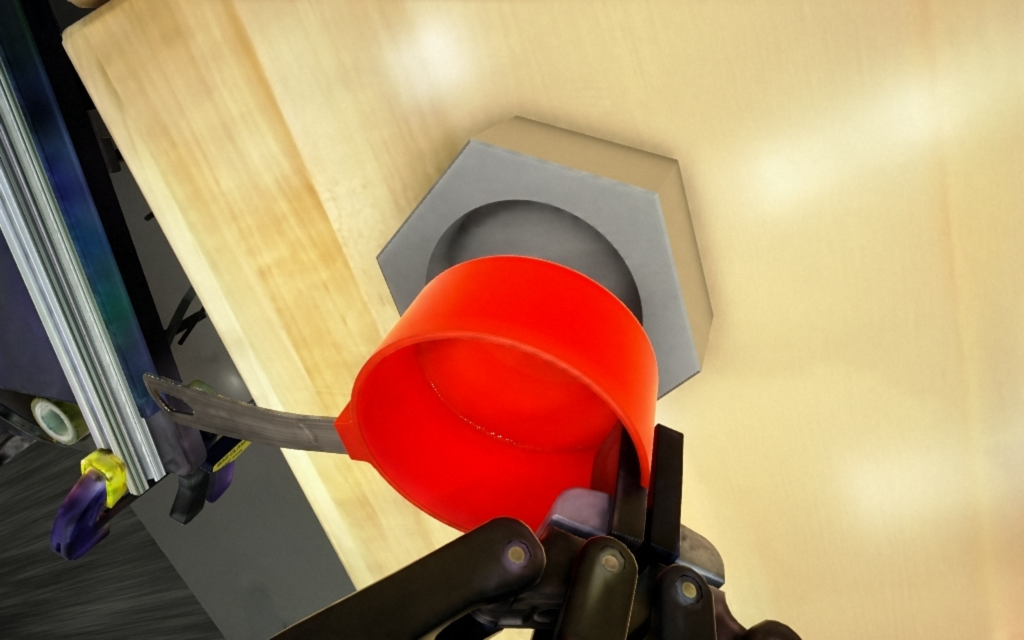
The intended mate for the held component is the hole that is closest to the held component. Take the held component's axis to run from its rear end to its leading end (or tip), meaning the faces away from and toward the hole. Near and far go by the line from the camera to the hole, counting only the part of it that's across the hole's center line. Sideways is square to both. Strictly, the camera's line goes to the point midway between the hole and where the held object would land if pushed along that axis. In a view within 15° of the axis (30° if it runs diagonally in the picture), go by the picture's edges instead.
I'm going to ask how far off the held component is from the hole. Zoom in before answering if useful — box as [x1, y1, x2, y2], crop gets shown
[190, 30, 760, 600]
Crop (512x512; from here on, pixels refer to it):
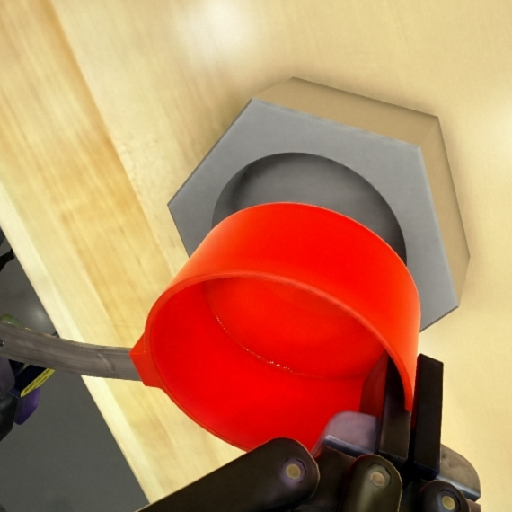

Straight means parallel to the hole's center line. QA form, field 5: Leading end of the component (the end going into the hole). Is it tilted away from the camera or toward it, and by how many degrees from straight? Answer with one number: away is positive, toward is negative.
-6°

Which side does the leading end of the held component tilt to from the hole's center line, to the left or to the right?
Left

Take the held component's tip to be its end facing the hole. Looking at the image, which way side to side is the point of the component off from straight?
Left

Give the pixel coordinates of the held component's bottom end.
(305, 296)

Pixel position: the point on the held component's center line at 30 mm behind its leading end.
(276, 368)

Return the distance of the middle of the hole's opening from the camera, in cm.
20.2 cm

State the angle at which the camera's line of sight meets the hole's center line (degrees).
33 degrees

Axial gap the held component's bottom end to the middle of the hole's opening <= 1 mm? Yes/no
No

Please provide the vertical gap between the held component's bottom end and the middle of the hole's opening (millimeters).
26.6 mm

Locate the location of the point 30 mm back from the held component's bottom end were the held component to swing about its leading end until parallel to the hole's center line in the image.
(267, 352)

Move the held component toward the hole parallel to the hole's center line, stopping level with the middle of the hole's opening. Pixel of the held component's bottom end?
(330, 259)

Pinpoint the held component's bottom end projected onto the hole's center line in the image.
(275, 289)
